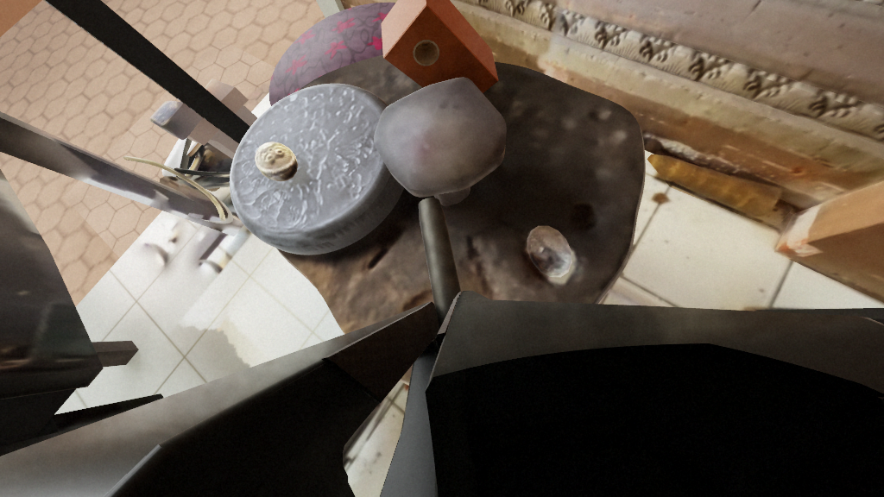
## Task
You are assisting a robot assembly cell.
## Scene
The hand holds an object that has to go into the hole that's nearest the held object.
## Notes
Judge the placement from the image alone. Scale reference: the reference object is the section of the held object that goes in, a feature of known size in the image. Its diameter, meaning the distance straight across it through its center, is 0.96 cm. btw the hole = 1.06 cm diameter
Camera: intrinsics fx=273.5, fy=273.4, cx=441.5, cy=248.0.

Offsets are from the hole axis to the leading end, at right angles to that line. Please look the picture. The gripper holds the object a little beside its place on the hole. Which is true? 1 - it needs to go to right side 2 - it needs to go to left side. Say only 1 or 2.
1
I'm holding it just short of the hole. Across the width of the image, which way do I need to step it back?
To the right.
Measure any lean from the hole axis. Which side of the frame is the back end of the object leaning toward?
Right
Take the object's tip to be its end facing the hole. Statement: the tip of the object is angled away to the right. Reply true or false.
false
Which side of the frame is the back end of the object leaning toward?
Right
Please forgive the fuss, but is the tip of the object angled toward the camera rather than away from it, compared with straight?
No
